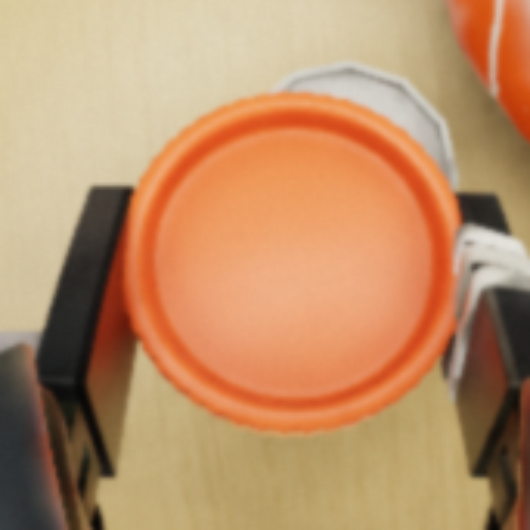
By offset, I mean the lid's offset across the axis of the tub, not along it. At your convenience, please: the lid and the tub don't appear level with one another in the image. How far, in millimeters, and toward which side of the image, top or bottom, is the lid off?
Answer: Toward the bottom, 18.3 mm
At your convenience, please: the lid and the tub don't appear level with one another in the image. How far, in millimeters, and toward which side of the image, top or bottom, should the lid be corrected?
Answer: Toward the top, 18.3 mm
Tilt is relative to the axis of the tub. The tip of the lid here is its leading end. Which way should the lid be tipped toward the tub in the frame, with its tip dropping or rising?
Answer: rising
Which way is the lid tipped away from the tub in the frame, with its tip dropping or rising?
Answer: dropping
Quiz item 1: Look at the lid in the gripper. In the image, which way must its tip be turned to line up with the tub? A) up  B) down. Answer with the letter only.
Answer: A
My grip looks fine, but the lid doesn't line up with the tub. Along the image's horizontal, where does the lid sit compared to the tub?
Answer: To the left of it.
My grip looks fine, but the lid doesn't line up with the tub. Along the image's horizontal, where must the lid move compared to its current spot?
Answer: To the right of it.
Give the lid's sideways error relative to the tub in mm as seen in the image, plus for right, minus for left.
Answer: -9.8 mm
